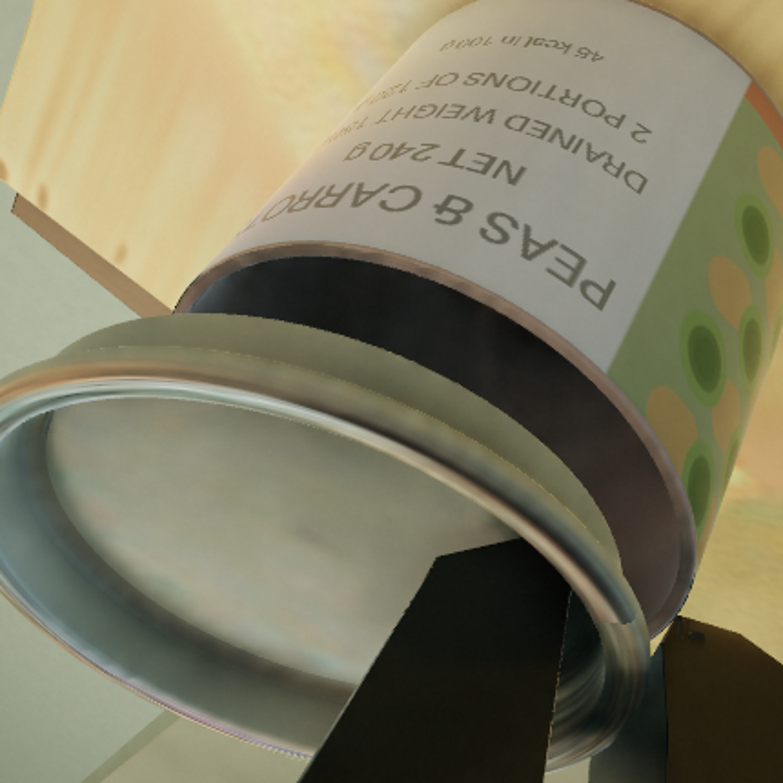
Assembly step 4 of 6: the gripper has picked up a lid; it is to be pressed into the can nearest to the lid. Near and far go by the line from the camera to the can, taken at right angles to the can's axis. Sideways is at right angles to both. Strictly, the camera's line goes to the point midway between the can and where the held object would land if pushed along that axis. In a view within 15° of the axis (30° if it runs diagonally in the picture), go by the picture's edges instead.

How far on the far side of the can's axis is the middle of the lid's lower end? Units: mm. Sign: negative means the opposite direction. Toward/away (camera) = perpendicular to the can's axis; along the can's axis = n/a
-7.1
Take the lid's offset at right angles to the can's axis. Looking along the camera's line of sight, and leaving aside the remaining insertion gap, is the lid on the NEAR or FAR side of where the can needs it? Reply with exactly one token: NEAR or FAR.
NEAR
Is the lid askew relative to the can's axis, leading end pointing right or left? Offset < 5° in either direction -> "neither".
Left
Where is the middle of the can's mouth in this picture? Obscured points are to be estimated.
(409, 481)
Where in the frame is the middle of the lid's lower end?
(314, 532)
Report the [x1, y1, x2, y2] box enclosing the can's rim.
[176, 258, 678, 659]
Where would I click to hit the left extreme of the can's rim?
(177, 334)
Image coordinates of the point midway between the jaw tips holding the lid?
(590, 646)
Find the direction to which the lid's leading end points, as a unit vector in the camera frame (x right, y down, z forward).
[0.25, -0.71, 0.66]
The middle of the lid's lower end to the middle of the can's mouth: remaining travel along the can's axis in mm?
15.6 mm
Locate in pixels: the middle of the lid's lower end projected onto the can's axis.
(341, 592)
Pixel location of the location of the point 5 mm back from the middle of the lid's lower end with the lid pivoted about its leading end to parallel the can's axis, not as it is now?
(288, 572)
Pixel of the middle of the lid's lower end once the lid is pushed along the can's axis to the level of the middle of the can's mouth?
(387, 421)
